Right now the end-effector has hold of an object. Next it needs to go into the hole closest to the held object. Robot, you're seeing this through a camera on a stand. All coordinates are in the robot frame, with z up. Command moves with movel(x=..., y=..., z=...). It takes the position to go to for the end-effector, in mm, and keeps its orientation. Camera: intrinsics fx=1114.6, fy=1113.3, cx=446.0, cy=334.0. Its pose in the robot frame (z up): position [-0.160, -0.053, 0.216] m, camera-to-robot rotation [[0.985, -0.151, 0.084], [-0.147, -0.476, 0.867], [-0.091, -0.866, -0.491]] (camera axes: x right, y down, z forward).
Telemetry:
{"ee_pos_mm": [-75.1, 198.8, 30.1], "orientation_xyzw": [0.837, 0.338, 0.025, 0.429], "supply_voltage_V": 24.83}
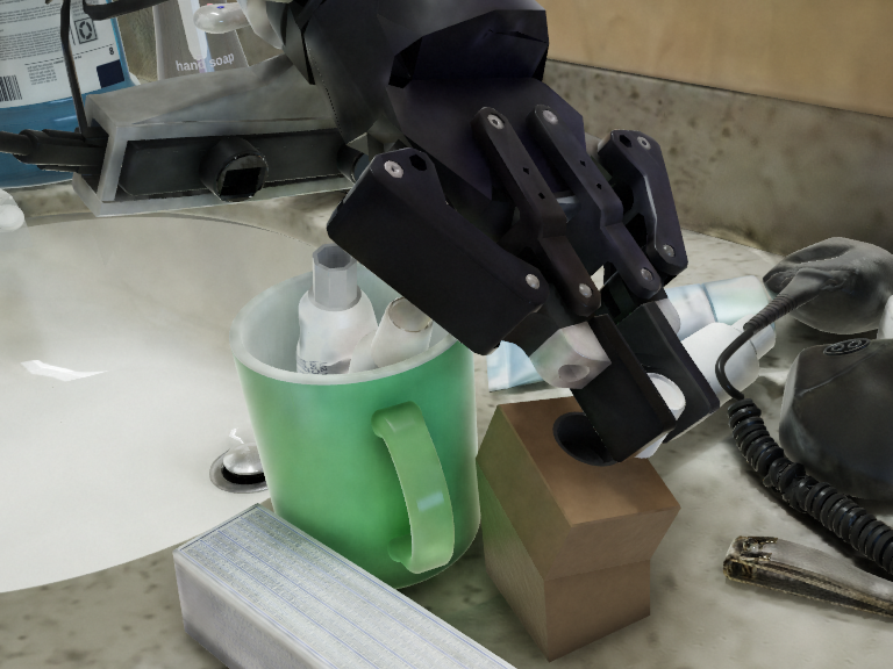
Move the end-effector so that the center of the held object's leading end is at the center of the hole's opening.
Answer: movel(x=-85.8, y=202.9, z=28.4)
